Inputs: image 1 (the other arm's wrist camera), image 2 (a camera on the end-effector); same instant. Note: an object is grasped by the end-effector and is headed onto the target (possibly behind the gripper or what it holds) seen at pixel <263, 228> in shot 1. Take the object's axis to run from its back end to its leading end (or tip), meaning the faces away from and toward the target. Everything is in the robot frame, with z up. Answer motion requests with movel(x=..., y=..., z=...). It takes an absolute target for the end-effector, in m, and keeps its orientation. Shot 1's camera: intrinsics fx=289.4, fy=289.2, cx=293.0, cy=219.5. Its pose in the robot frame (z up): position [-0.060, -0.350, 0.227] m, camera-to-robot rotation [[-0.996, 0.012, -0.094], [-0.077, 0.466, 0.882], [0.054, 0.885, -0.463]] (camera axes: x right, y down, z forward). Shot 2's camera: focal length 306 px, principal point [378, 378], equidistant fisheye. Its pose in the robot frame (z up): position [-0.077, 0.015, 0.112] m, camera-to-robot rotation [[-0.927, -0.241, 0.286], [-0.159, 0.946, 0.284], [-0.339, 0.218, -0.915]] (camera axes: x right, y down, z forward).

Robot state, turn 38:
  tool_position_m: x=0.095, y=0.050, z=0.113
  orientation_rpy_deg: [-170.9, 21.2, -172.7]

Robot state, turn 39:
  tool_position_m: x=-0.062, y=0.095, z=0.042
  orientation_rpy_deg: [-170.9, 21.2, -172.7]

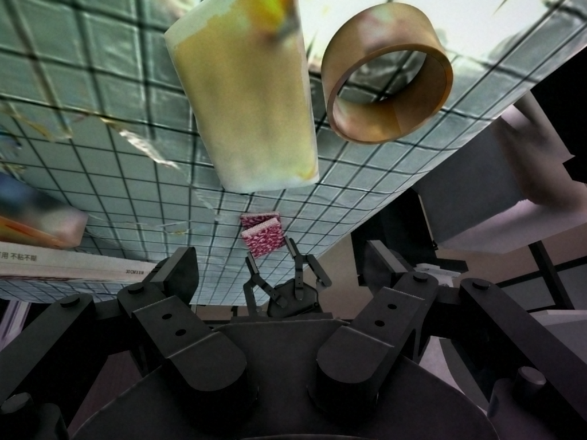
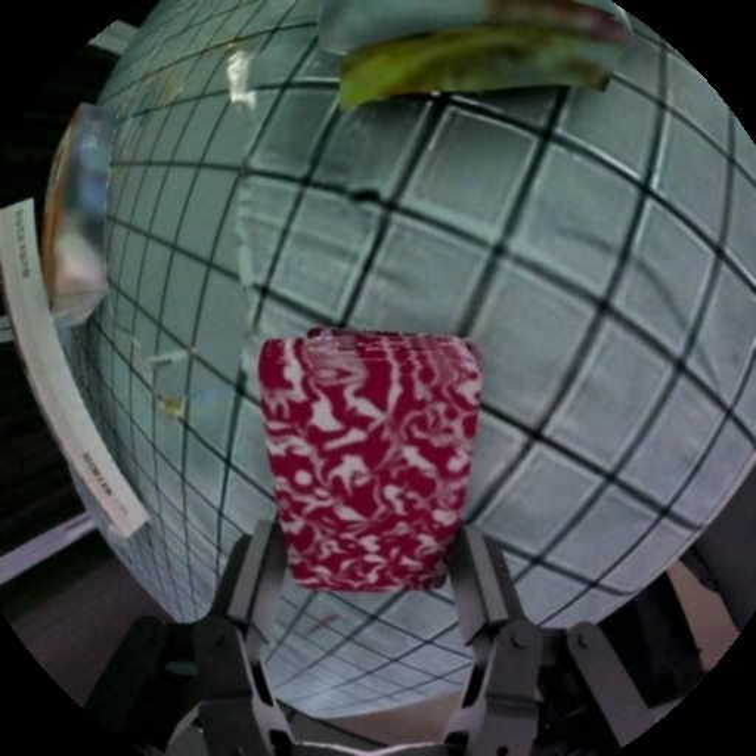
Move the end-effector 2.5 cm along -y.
movel(x=-0.062, y=0.070, z=0.042)
